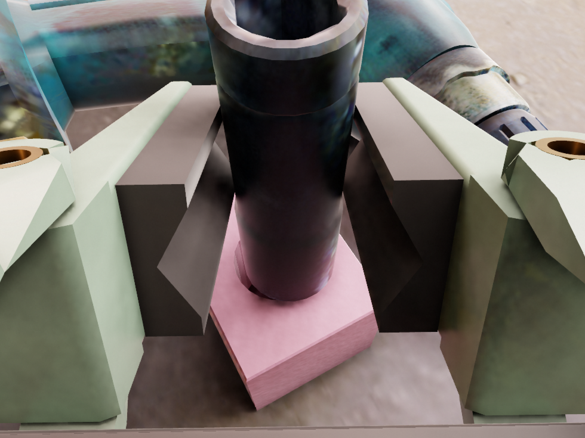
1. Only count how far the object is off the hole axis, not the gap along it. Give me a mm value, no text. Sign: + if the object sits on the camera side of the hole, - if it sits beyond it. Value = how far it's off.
2.3
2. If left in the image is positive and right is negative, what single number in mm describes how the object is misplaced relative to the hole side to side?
-2.7 mm
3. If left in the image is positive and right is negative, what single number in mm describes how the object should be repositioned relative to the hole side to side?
+2.7 mm
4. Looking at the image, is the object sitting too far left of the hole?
No
